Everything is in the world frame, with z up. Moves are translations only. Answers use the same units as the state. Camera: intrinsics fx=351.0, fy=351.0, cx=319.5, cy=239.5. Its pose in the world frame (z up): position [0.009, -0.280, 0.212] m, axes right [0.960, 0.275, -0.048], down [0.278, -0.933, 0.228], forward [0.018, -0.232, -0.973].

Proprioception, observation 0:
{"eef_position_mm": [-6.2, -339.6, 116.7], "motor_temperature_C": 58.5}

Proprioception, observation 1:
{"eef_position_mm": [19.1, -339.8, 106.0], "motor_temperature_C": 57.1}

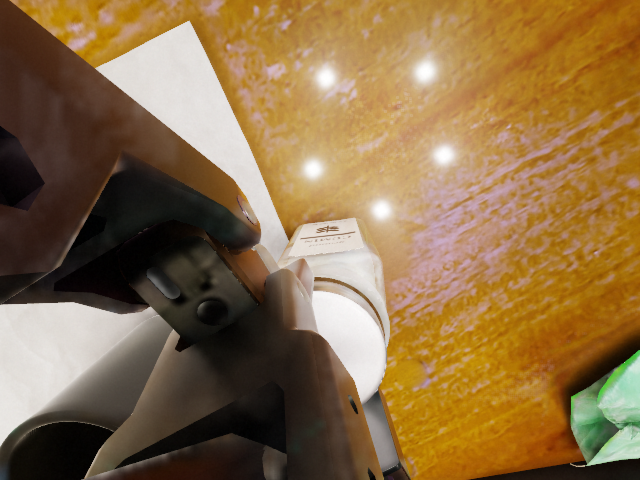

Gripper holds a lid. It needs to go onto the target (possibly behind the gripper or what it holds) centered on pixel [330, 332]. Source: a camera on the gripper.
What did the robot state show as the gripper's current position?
[19.1, -339.8, 106.0]
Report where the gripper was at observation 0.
[-6.2, -339.6, 116.7]
